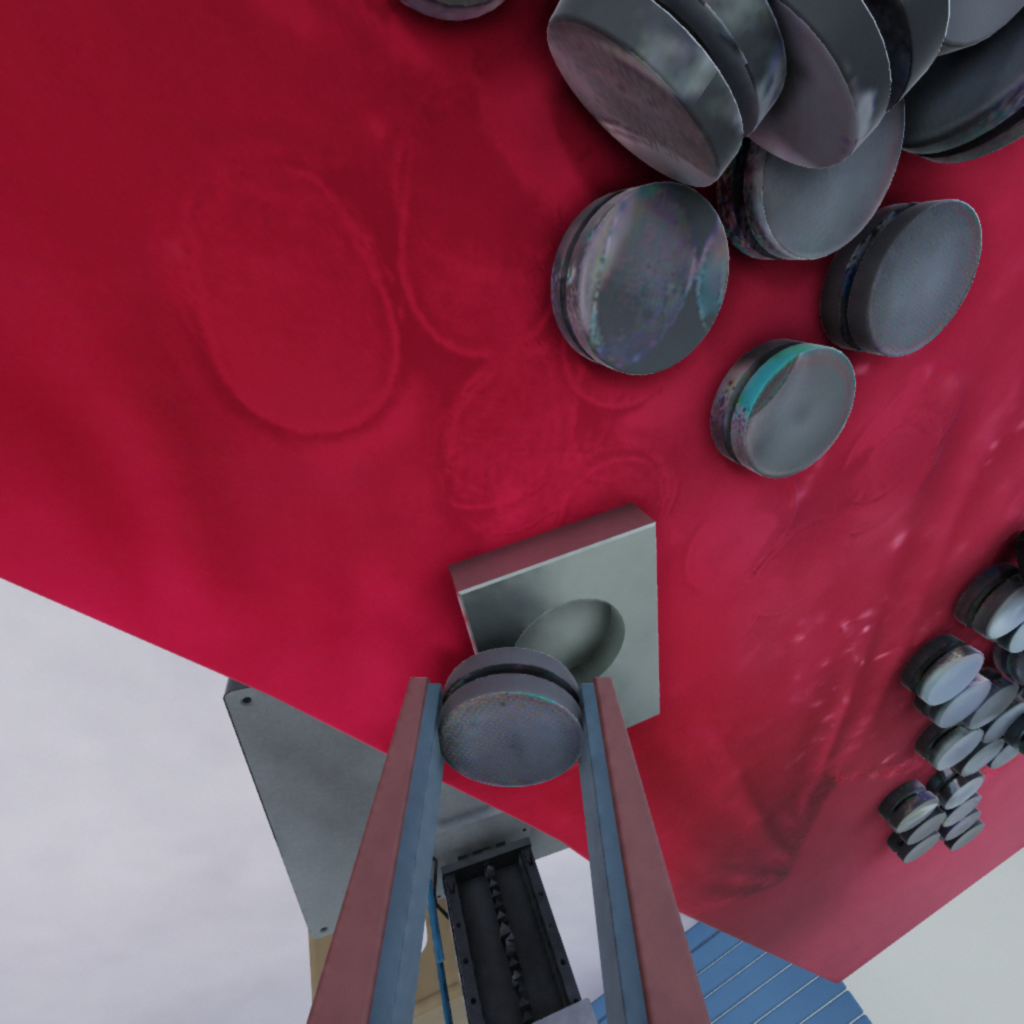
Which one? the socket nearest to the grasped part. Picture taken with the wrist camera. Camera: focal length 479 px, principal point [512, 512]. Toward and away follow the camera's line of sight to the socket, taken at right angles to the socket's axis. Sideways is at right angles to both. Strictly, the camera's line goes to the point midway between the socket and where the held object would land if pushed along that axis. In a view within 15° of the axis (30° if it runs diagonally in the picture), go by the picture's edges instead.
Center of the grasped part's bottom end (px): [511, 696]
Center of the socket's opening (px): [569, 649]
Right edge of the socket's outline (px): [623, 620]
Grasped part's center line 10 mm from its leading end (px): [510, 732]
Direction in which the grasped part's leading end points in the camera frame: [0.01, -0.48, 0.88]
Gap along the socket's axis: 9 mm
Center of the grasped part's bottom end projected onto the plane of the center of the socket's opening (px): [499, 668]

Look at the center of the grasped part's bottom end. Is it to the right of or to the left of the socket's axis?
Left
